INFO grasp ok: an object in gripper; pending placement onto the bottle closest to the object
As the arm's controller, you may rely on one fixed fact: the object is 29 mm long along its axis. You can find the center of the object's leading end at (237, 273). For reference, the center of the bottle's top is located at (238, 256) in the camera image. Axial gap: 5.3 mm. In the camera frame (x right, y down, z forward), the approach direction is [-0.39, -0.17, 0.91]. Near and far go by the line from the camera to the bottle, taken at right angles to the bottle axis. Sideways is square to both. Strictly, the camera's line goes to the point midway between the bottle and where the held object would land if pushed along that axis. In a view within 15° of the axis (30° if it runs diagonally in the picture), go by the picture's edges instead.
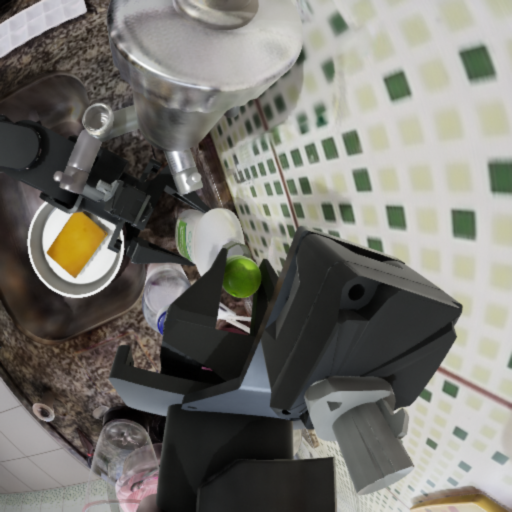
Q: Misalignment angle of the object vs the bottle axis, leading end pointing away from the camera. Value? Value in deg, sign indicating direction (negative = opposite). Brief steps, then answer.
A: Leading end at (237, 273)
20 mm back along its center line: (241, 277)
If it were straight, that would be at (247, 280)
The difference has a component of 6.7 px toward the camera
At about 1.43 px/mm, that's 6.7 / 1.43 = 4.7 mm
Its back end leans asin(4.7 / 20) = 14° that way, so its leading end points away from the camera
Answer: 14
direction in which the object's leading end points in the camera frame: [-0.19, -0.07, 0.98]
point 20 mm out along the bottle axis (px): (248, 262)
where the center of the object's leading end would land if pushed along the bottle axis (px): (234, 271)
